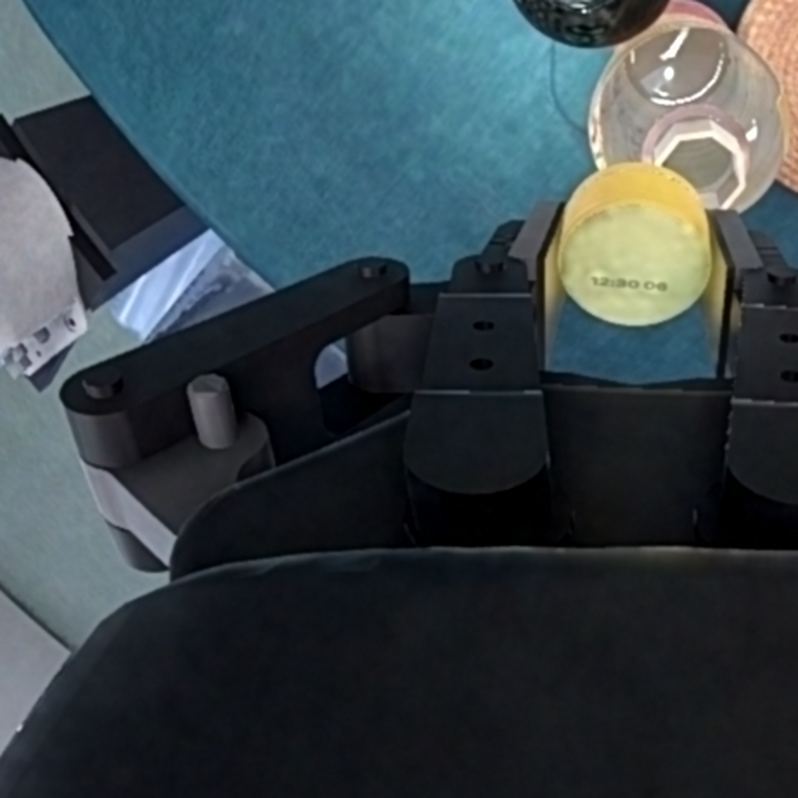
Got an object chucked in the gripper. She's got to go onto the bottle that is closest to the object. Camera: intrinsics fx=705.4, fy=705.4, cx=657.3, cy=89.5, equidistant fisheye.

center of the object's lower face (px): [636, 223]
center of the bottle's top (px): [700, 175]
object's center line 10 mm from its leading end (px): [635, 249]
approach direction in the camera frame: [-0.01, -0.19, 0.98]
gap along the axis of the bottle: 36 mm
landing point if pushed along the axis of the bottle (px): [638, 172]

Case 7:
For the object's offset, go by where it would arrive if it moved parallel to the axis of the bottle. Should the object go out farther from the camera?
Yes

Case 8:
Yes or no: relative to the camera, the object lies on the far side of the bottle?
No

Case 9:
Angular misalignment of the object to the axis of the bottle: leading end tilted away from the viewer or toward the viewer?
toward
